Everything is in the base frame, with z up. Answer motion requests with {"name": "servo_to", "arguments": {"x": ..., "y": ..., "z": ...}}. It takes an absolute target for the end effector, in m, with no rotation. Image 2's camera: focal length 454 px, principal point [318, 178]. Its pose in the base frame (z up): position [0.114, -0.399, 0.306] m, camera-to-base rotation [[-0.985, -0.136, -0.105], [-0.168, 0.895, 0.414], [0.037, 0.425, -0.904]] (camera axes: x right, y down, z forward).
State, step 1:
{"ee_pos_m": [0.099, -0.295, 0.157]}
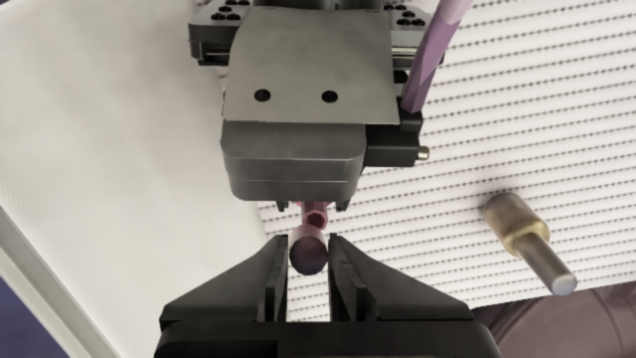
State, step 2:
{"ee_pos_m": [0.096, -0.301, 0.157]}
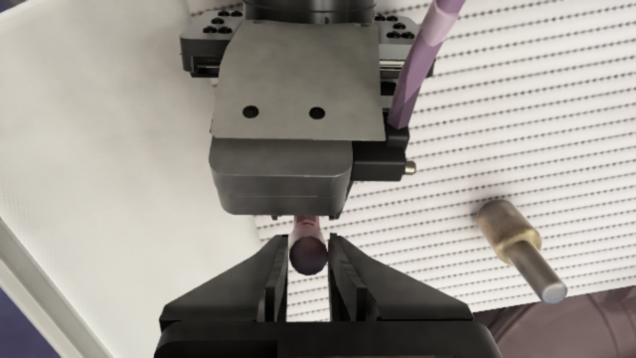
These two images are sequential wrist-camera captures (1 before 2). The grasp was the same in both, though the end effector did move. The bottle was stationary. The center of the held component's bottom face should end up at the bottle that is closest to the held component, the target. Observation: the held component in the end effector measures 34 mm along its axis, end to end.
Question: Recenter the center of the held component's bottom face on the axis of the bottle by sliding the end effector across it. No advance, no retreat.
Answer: {"name": "servo_to", "arguments": {"x": 0.095, "y": -0.298, "z": 0.157}}
